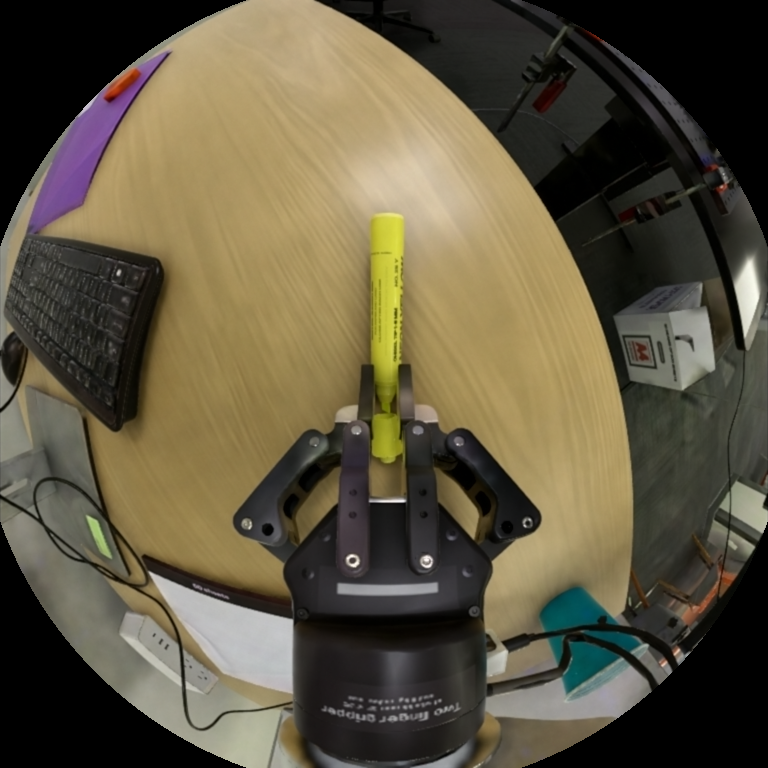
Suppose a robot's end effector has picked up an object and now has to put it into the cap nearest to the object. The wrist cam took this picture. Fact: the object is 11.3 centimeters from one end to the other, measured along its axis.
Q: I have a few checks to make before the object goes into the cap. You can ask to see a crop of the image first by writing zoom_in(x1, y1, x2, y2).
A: zoom_in(340, 340, 440, 440)
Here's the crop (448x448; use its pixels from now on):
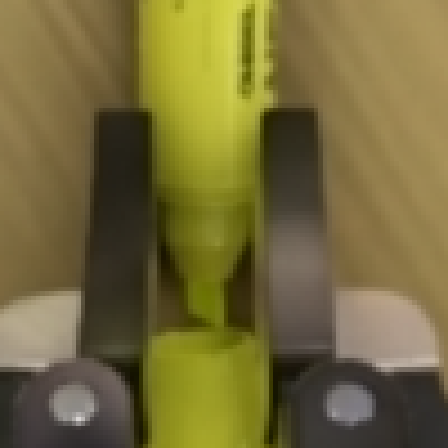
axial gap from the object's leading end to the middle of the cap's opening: 1 mm
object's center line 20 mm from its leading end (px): [213, 184]
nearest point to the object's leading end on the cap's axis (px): [196, 335]
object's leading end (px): [211, 325]
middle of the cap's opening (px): [197, 342]
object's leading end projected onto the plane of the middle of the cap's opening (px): [212, 331]
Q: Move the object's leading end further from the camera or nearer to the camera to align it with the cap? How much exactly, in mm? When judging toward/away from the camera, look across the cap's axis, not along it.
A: Hard to tell from this view: somewhere between 13 mm nearer and 3 mm nearer. I'd look again from closer, or from another side.
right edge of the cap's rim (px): [246, 337]
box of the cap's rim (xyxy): [147, 329, 246, 356]
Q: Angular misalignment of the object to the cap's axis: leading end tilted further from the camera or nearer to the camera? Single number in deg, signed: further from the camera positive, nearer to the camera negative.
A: 12
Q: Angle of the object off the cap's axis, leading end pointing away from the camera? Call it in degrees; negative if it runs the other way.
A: 12
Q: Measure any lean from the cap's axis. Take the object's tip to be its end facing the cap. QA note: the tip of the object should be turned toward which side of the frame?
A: Right
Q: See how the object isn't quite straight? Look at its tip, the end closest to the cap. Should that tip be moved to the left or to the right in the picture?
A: Right
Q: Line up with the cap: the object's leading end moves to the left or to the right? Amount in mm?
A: 2 mm left
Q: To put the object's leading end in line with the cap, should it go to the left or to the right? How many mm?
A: 2 mm left
